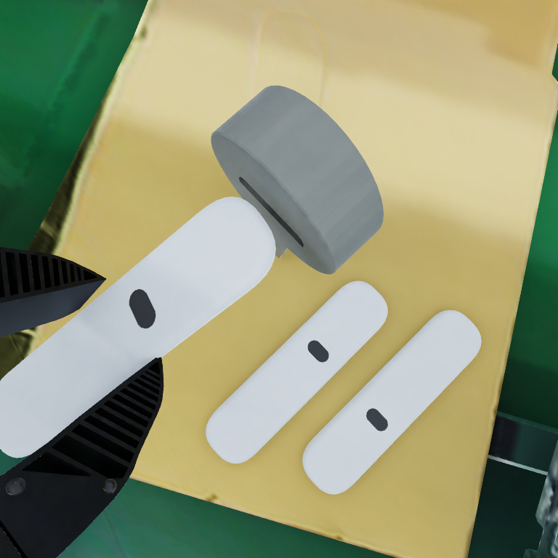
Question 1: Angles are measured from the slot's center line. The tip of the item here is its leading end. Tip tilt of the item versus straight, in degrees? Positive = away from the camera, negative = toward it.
-15.6°
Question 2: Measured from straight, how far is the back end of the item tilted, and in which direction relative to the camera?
15.6°, away from the camera
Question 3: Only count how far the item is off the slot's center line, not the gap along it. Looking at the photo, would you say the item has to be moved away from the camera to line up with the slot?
Yes
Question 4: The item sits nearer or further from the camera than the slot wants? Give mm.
Nearer, 17.2 mm.
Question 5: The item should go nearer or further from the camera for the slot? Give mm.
Further, 17.2 mm.
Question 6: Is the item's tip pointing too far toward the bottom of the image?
Yes
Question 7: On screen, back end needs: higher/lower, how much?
Lower, 3.4°
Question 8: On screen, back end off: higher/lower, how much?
Higher, 3.4°
